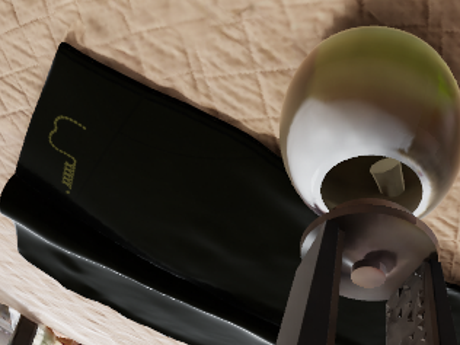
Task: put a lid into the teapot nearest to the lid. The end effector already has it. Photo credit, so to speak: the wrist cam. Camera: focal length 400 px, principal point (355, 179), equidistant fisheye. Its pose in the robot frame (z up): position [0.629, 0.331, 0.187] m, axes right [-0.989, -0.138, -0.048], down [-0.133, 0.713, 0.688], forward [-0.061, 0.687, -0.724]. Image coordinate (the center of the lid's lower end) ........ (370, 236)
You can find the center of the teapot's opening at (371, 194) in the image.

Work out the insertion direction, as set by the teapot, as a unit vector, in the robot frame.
[0.00, 0.00, -1.00]
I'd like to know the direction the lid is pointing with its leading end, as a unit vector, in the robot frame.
[-0.04, 0.08, -1.00]
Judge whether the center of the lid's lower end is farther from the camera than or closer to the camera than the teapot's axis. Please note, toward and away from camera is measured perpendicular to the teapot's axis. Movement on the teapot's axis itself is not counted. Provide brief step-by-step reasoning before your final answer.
Leading end at (370, 236), teapot at (371, 194)
Gap along the axis ≈ 22.8 mm
Pushed straight in, it lands at (372, 189)
Its miss has a component of 4.9 px closer to the camera
Scale that way ≈ 1.84 px/mm
Offset = 4.9 / 1.84 = 2.7 mm
Answer: closer
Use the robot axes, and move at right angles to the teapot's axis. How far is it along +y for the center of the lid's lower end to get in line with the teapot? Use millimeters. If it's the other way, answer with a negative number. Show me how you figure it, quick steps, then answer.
Move right ≈ -0.2 mm, along [-0.99, -0.15, 0.00]
Move farther from the camera ≈ 2.7 mm, along [-0.15, 0.99, 0.00]
y: -0.2 × -0.15 + 2.7 × 0.99 = 2.7 mm
Answer: 2.7
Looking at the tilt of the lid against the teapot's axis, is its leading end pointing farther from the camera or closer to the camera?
farther
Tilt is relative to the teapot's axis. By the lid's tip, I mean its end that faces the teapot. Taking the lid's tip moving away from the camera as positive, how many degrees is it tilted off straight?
5°
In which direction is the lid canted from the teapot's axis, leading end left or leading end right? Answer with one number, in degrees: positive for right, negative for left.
1
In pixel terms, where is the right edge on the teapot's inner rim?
(423, 195)
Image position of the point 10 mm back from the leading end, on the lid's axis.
(369, 259)
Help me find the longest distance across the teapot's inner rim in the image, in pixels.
102
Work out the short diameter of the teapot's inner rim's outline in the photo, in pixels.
72
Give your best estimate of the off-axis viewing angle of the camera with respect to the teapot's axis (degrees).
46
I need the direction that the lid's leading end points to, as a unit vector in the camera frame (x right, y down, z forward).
[0.07, -0.62, 0.78]
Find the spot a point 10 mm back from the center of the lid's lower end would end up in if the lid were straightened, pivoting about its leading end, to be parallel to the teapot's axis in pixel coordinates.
(370, 261)
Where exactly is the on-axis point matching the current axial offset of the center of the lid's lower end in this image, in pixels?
(370, 241)
